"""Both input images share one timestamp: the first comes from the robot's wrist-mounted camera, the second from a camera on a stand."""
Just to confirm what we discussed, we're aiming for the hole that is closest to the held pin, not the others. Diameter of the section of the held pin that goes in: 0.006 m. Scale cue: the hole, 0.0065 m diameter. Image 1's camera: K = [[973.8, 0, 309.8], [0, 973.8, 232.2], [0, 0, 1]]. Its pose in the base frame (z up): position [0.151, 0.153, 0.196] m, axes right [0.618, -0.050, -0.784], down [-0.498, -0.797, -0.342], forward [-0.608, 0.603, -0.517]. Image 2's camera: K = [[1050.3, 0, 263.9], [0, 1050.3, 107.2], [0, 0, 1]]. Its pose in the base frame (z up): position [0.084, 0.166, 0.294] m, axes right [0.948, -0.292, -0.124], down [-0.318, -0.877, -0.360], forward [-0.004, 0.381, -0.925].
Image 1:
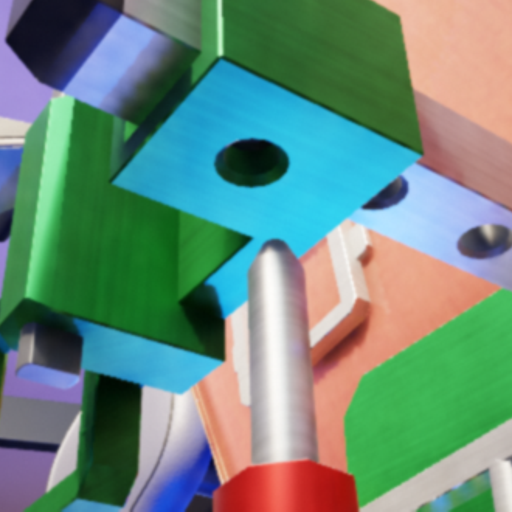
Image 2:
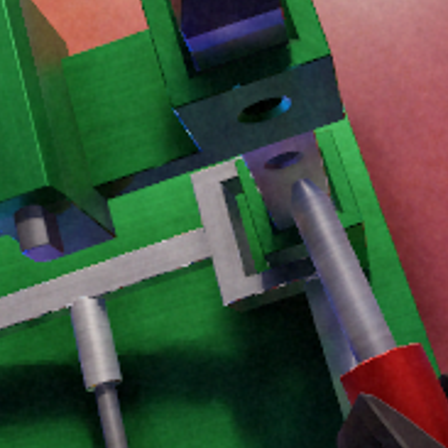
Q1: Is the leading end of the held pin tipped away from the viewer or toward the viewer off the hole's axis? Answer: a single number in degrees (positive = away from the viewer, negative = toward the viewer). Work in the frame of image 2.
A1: 4

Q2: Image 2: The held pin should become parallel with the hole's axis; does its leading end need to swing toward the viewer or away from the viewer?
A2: toward

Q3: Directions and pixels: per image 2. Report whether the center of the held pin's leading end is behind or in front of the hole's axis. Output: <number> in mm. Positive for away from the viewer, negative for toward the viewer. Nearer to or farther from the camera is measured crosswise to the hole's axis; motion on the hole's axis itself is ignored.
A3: 1.3

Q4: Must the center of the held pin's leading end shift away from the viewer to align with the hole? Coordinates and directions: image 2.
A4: no

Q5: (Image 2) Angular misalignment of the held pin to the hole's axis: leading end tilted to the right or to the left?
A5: left

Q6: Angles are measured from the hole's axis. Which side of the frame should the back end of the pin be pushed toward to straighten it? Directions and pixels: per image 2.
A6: Left
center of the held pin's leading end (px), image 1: [274, 245]
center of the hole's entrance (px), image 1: [251, 162]
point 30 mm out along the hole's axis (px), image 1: [261, 399]
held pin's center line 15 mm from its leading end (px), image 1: [280, 361]
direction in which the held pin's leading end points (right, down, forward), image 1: [-0.06, -0.73, 0.68]
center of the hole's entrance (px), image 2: [263, 109]
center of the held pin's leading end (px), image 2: [299, 181]
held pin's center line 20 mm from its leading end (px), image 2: [353, 303]
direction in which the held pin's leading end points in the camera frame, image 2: [-0.37, -0.83, 0.43]
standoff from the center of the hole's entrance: 12.3 mm
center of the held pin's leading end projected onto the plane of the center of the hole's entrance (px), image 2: [275, 108]
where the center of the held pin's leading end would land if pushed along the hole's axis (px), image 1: [269, 158]

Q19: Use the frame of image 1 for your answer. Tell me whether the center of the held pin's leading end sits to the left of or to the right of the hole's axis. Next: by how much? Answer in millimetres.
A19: 2.1 mm right
